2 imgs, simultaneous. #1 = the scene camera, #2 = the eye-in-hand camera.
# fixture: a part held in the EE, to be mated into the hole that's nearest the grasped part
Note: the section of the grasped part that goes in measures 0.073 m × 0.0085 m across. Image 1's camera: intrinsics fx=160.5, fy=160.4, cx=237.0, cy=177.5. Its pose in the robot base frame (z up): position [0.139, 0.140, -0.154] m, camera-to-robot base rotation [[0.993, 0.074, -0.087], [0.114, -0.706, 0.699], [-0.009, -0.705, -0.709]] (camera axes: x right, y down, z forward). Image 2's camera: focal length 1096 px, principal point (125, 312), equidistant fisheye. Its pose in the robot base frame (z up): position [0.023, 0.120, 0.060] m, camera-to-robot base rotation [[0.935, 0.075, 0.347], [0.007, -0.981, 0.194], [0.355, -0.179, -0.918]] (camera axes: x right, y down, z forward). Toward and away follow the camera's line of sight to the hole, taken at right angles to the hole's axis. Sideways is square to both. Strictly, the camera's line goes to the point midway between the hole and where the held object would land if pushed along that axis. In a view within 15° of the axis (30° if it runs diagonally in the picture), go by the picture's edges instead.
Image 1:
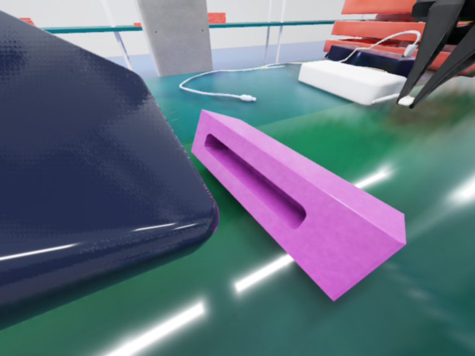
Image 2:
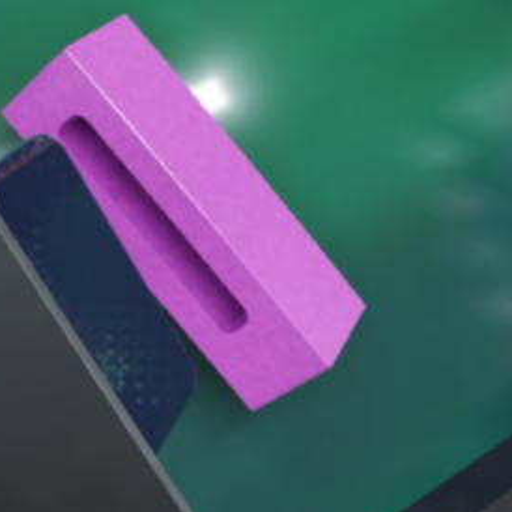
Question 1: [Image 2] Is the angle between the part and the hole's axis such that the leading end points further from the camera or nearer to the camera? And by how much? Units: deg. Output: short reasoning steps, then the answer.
Leading end at (118, 260)
20 mm back along its center line: (86, 296)
If it were straight, that would be at (78, 298)
The difference has a component of 7.5 px nearer to the camera
At about 3.33 px/mm, that's 7.5 / 3.33 = 2.3 mm
Its back end leans asin(2.3 / 20) = 7° that way, so its leading end points further from the camera
Final answer: 7° further
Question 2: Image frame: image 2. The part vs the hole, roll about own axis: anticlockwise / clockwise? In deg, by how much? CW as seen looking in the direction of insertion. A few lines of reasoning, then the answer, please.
Across its leading end, its midline runs from (45, 139) to (187, 374)
Matched to the hole, that would run from (25, 154) to (208, 363)
So it's rolled about 12° clockwise
Final answer: 12° clockwise
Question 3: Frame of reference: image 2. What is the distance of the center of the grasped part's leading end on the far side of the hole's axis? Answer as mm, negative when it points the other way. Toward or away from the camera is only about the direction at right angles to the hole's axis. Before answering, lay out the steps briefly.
Image 2: leading end at (118, 260), hole at (153, 225)
Image 1: leading end at (167, 134), hole at (241, 170)
Let g be the gap along the axis, d the offset away from image 2's camera, and s the offset downward in image 2
s ≈ 0.0 mm
In image 2 it looks 12.0 mm out along the axis: 0.59 g + 0.81 d = 12.0
In image 1 it looks -12.3 mm across the axis (down is positive): 0.88 d + 0.48 s = -12.3
Solving: g = 39.5 mm, d = -14.0 mm
Final answer: -14.0
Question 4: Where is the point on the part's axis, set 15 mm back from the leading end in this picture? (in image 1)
(107, 120)
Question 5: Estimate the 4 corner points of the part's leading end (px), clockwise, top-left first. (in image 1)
(143, 75), (228, 214), (209, 236), (138, 95)
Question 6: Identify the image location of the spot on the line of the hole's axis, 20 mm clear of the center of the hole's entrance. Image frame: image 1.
(209, 171)
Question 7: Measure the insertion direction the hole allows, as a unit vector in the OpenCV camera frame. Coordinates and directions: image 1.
[0.71, -0.07, 0.70]
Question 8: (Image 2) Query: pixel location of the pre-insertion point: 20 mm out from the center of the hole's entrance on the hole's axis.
(121, 256)
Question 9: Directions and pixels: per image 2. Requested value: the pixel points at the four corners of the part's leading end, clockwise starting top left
(32, 147), (58, 132), (201, 369), (173, 379)
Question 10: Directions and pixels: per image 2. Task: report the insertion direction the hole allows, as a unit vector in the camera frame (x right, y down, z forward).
[0.44, -0.47, 0.76]
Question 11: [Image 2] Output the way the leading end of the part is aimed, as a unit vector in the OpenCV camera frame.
[0.35, -0.44, 0.83]
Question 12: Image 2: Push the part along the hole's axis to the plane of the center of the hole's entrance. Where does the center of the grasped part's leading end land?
(184, 195)
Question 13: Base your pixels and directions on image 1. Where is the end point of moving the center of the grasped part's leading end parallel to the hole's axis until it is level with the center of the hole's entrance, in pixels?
(250, 144)
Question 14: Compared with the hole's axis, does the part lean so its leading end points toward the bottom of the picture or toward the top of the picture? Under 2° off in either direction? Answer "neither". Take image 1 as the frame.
Down
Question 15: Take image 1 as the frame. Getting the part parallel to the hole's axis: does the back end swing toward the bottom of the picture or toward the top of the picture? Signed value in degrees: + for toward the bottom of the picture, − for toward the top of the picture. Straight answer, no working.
5
